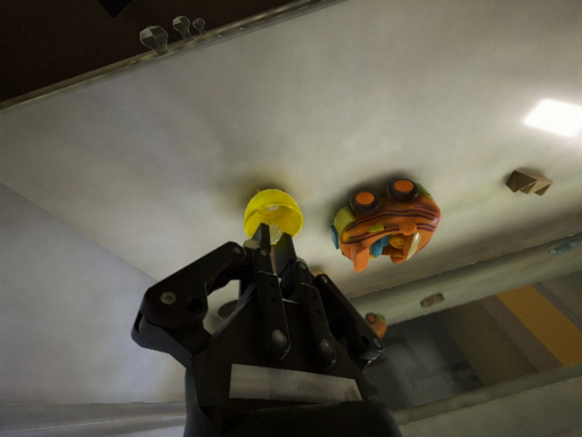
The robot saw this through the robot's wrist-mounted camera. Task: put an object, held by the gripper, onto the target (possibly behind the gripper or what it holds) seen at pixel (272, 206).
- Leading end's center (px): (270, 233)
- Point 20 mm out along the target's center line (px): (275, 219)
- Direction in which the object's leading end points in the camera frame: [-0.16, -0.50, 0.85]
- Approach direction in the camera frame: [-0.19, -0.70, 0.69]
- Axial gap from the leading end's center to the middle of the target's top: 36 mm
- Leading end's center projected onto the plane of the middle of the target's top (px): (266, 207)
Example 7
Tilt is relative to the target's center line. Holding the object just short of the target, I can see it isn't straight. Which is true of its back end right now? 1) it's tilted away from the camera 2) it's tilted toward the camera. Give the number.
2
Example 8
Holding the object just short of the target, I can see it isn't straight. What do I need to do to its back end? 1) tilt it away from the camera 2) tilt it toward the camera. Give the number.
1
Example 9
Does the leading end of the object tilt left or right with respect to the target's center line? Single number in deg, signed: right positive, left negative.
0.7
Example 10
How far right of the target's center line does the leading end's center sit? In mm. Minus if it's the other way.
-6
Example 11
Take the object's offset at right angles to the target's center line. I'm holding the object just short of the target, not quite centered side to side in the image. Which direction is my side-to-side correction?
Rightward.
